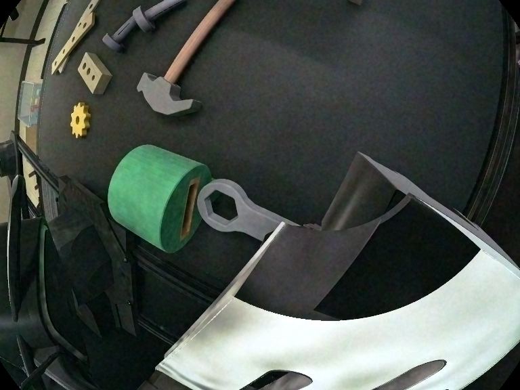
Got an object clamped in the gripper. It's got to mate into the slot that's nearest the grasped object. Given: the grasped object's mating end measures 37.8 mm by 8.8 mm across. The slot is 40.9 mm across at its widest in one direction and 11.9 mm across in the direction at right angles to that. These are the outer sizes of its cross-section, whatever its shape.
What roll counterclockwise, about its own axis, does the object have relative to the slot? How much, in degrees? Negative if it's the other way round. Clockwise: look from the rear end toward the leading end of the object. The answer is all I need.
+7
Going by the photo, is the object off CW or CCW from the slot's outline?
It's off 7° CCW.
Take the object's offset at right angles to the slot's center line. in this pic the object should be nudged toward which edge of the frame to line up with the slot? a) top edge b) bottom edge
b
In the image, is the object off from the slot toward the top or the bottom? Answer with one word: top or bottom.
top
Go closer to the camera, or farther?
Closer.
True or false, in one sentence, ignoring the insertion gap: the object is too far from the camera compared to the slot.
True, it is too far from the camera.
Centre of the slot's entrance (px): (189, 210)
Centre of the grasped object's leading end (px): (200, 195)
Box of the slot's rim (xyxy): [180, 181, 198, 237]
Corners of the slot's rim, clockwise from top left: (189, 185), (198, 181), (189, 230), (180, 237)
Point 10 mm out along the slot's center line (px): (201, 215)
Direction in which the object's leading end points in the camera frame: [-0.91, -0.41, 0.10]
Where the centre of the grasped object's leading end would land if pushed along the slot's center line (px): (198, 194)
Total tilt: 3 degrees
